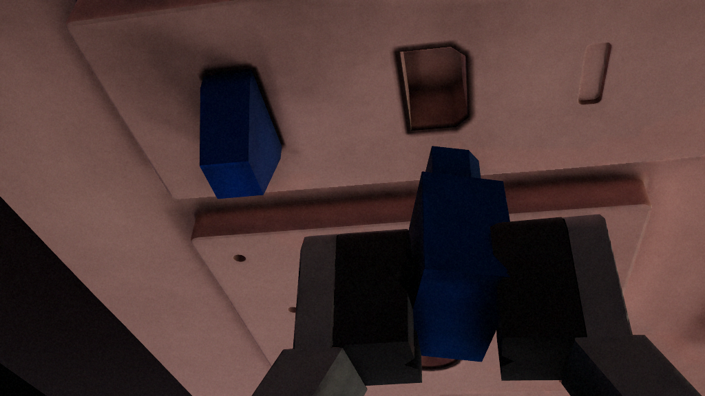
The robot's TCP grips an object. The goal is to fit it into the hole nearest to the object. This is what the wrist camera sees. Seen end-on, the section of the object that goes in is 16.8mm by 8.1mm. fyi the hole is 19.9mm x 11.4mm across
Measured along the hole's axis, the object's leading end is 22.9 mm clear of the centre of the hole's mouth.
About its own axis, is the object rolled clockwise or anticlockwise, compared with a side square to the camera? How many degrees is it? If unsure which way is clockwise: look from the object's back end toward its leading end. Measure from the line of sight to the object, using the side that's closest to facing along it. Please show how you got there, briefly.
Across its leading end, its midline runs from x=422, y=183 to x=470, y=188
Square to the camera, that would run from x=422, y=187 to x=470, y=184
So it's rolled about 14° clockwise
=> 14° clockwise

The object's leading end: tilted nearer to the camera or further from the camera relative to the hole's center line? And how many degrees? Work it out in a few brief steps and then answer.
Leading end at x=446, y=185
20 mm back along its center line: x=451, y=285
If it were straight, that would be at x=455, y=292
The difference has a component of 6.5 px nearer to the camera
At about 3.53 px/mm, that's 6.5 / 3.53 = 1.8 mm
Its back end leans asin(1.8 / 20) = 5° that way, so its leading end points further from the camera
=> 5° further

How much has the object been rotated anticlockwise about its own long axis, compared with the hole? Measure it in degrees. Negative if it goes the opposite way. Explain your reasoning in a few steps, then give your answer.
Across its leading end, its midline runs from x=422, y=183 to x=470, y=188
Matched to the hole, that would run from x=422, y=187 to x=470, y=184
So it's rolled about 15° clockwise
=> -15

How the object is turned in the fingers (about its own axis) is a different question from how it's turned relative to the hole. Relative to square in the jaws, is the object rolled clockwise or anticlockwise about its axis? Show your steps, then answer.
Across its leading end, its midline runs from x=422, y=183 to x=470, y=188
Square in the fingers, that would run from x=422, y=187 to x=470, y=183
So it's rolled about 15° clockwise
=> Clockwise

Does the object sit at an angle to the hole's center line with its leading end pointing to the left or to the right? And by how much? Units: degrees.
1° right

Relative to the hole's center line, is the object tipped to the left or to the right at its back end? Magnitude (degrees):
1° left
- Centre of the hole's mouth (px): x=436, y=91
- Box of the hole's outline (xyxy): [401, 48, 468, 130]
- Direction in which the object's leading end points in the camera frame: [0.06, -0.73, 0.69]
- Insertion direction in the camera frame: [0.03, -0.78, 0.62]
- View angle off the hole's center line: 42°
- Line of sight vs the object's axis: 45°
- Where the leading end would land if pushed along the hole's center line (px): x=438, y=91
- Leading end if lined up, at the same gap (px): x=443, y=186
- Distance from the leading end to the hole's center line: 0.4 mm
